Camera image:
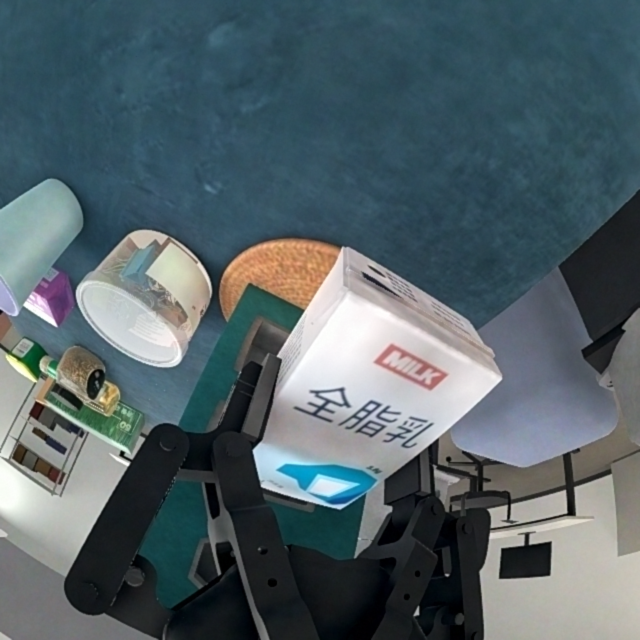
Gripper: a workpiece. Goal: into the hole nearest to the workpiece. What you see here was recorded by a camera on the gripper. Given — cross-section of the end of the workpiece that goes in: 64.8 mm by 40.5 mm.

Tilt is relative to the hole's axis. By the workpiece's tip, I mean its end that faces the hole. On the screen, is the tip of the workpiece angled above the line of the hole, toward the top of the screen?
No
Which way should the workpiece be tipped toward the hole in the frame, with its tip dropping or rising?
rising
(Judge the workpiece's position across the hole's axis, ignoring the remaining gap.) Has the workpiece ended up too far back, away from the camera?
Yes
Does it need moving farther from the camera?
No.
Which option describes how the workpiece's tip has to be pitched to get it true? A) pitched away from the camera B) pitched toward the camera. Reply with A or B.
A
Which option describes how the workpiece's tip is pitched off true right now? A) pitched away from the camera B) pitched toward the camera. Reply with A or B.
B
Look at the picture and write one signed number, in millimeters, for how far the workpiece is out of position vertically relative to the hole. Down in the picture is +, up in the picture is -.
+8 mm
